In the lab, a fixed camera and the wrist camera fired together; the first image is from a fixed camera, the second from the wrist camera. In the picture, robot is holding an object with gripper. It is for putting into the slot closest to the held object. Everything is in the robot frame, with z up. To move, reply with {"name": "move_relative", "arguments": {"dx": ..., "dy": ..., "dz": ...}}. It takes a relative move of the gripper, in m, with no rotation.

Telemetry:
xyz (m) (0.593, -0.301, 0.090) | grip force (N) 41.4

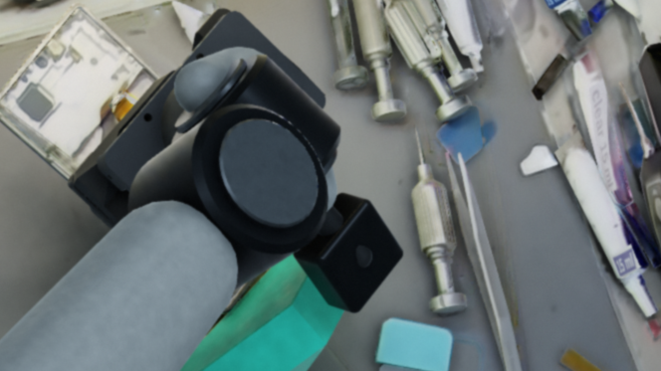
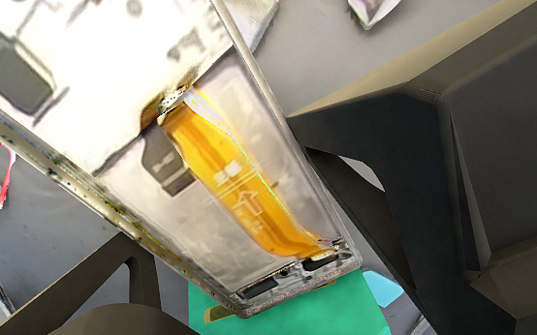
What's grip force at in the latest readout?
41.4 N
